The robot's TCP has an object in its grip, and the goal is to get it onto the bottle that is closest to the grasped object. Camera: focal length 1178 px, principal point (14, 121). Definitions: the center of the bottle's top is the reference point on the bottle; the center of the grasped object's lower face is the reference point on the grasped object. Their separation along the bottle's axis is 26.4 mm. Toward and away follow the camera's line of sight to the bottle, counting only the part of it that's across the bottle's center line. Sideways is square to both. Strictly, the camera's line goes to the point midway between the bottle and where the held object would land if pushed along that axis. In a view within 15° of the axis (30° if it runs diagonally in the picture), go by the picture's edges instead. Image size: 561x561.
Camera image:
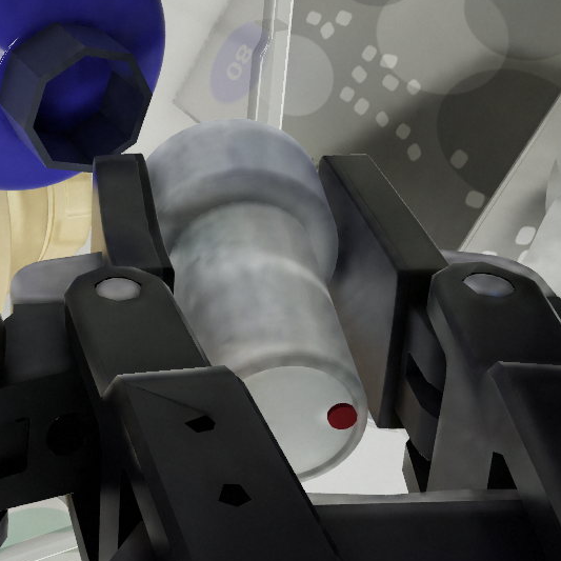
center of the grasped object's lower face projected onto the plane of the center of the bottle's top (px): (138, 128)
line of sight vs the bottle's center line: 36°
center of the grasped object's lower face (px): (224, 202)
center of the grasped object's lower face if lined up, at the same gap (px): (171, 186)
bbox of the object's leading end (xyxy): [128, 117, 319, 281]
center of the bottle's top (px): (89, 111)
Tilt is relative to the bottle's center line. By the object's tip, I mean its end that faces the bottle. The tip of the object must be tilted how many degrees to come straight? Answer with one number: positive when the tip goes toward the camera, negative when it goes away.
+15°
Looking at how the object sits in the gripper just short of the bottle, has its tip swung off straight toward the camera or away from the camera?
Its tip has swung 15° away from the camera.
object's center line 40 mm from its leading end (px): (284, 378)
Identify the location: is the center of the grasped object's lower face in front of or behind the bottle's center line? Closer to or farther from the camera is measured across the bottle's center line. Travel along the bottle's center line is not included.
behind
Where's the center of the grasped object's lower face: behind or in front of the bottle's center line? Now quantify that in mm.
behind, 9.7 mm
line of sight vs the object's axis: 32°
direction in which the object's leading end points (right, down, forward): [-0.02, -0.45, 0.89]
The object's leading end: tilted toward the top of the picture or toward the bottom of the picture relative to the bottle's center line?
up
